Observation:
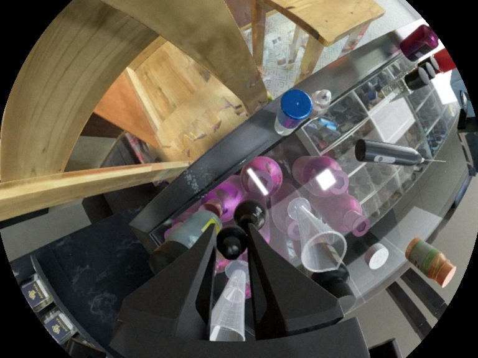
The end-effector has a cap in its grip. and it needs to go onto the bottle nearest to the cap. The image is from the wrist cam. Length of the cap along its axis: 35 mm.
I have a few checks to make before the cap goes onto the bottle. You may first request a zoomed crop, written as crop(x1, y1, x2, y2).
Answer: crop(180, 200, 280, 300)
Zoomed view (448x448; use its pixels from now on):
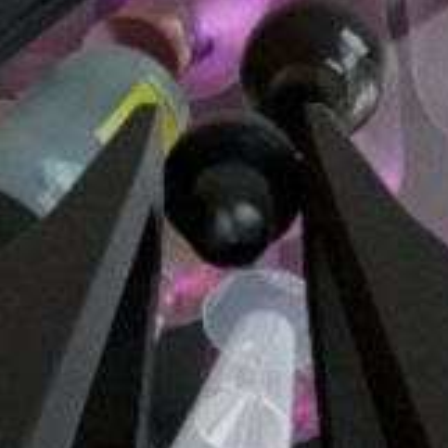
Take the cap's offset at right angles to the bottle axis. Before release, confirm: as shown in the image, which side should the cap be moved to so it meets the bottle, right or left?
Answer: Right
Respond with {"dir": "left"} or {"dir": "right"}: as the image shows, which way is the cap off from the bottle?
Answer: {"dir": "left"}
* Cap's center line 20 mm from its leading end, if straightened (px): [205, 235]
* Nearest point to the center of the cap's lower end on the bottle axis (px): [277, 191]
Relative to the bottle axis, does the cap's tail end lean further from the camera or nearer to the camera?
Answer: Nearer
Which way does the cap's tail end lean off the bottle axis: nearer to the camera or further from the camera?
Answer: Nearer
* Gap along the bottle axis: 31.3 mm
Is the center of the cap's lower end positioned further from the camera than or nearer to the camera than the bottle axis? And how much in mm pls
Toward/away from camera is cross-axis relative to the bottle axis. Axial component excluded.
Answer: Nearer, 0.5 mm
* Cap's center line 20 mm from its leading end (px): [230, 205]
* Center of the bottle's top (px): [299, 117]
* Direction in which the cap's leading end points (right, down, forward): [-0.03, 0.12, 0.99]
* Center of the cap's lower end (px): [232, 172]
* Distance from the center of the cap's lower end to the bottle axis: 8.0 mm
